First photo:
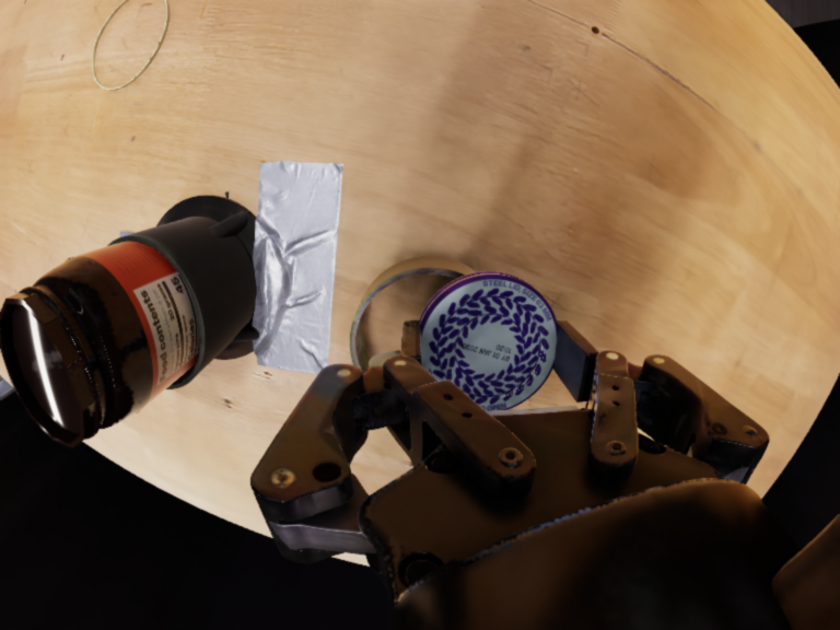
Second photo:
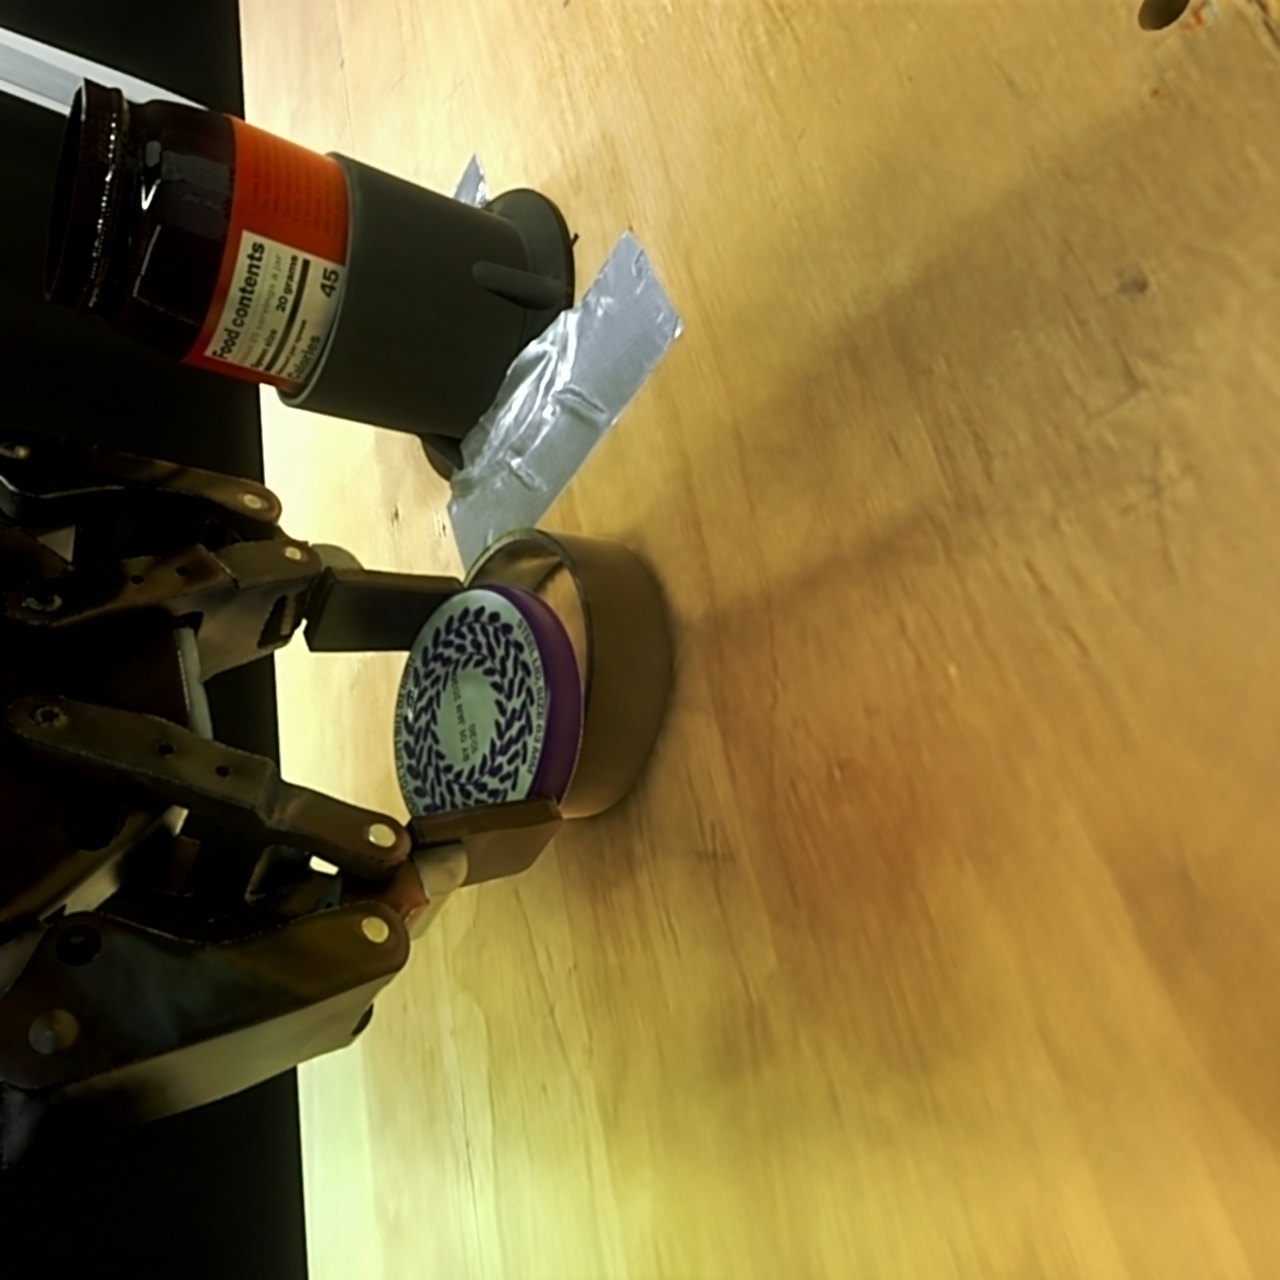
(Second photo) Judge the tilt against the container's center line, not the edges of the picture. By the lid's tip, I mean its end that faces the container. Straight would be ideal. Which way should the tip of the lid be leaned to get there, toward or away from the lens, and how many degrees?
Toward the lens, 5°

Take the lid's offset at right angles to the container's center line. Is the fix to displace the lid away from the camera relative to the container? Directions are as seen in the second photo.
Yes

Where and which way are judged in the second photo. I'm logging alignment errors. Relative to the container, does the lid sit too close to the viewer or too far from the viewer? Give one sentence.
It sits too close to the viewer.

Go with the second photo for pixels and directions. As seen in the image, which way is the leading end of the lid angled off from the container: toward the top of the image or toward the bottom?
bottom

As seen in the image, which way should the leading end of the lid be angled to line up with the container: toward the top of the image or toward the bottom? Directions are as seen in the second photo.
top

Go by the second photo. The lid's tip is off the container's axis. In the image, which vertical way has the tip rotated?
Down

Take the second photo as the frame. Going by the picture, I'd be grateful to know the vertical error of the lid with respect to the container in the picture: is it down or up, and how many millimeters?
Down, 12 mm

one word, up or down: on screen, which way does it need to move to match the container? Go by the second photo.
up

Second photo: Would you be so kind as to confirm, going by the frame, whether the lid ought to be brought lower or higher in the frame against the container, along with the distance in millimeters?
Higher, 12 mm
